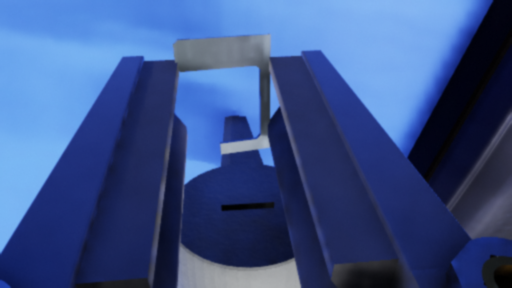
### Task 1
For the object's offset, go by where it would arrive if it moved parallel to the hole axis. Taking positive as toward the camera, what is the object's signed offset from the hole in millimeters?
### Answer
-4.8 mm
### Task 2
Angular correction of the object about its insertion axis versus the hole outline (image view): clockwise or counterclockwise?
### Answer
clockwise
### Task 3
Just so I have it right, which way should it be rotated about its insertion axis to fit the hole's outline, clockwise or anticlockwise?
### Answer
Clockwise
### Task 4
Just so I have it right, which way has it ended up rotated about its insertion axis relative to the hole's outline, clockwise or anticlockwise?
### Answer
Anticlockwise
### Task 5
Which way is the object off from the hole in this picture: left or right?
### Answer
left
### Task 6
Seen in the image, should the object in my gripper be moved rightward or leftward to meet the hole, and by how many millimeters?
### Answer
Rightward, 0.8 mm
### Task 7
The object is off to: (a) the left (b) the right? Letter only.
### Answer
a
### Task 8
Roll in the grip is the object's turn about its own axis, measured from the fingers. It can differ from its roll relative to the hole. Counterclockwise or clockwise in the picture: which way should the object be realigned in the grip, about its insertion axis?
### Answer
clockwise
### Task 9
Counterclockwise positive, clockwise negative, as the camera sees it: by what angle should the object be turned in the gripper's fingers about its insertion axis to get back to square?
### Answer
-10°
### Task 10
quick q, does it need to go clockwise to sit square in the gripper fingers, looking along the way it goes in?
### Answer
yes
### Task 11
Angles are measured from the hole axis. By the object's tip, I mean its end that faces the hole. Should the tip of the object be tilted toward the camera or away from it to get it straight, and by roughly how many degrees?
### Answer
Away from the camera, 4°
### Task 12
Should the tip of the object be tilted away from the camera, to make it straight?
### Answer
Yes
